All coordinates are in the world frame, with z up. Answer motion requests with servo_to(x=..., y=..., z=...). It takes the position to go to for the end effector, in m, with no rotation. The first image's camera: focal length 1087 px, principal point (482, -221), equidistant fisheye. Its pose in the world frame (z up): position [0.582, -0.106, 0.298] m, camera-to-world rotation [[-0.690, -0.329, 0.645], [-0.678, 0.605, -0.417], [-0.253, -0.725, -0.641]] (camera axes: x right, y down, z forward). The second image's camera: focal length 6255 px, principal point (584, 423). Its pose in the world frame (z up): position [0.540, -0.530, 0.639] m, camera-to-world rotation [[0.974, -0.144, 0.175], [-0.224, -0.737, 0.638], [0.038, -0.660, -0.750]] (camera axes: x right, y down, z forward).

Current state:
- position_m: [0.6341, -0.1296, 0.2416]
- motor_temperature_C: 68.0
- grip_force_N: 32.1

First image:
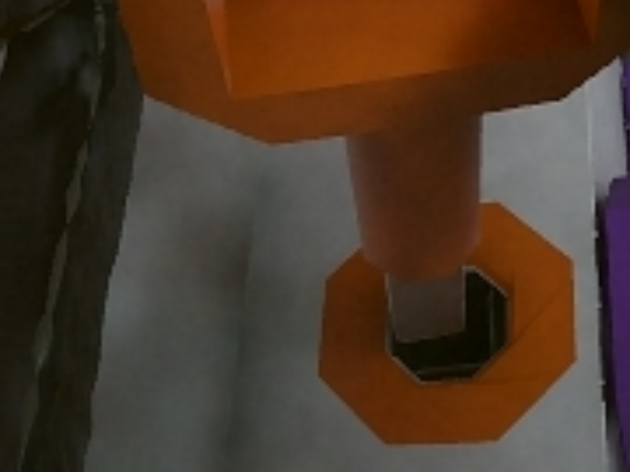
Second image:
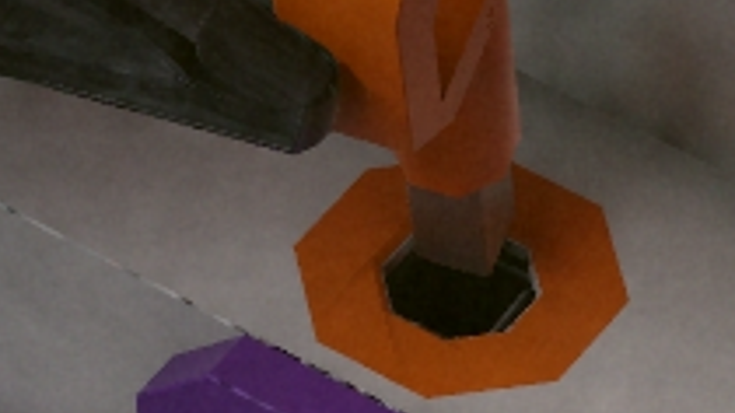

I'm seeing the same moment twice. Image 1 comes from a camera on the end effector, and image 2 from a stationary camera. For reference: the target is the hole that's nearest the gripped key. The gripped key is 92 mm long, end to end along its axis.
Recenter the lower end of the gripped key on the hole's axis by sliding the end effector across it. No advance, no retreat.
servo_to(x=0.6332, y=-0.1310, z=0.2416)
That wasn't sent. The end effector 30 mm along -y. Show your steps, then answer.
Now at [0.6341, -0.1296, 0.2416]
Move by [0.0000, -0.0300, 0.0000]
x: 0.6341 + 0.0000 = 0.6341
y: -0.1296 - 0.0300 = -0.1596
z: 0.2416 + 0.0000 = 0.2416
Answer: servo_to(x=0.6341, y=-0.1596, z=0.2416)
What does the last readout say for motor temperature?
68.0 C
